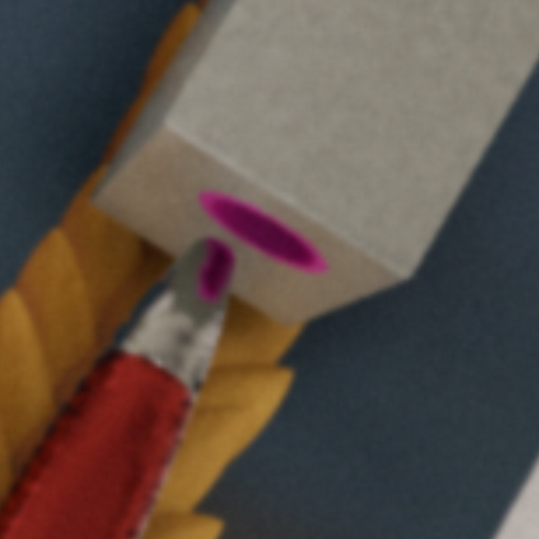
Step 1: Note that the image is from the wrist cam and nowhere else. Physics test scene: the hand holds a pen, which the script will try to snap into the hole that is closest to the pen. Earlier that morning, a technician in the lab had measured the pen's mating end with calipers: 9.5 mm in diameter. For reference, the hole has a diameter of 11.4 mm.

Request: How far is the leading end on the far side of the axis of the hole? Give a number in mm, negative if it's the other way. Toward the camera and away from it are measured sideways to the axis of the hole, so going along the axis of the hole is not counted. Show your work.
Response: Leading end at [217, 248], hole at [262, 232]
Gap along the axis ≈ 3.1 mm
Pushed straight in, it lands at [233, 220]
Its miss has a component of 4.4 px away from the camera
Scale that way ≈ 2.61 px/mm
Offset = 4.4 / 2.61 = 1.7 mm
Answer: +1.7
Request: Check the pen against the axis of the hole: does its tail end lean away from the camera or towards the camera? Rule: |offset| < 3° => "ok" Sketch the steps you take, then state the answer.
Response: If it were straight, the pen would be seen about 77° from end-on
It's seen about 64° from end-on
Its tail end leans 77 - 64 = 13° towards the camera, so its leading end points away from the camera
Answer: towards
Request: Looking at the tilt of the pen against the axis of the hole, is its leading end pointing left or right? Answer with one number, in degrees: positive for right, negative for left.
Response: -2
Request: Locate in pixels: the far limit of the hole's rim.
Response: [254, 245]
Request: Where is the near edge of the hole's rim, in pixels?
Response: [270, 219]
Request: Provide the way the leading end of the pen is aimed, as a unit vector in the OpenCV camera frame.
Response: [0.45, -0.84, 0.31]
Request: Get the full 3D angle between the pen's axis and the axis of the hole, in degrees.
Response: 13
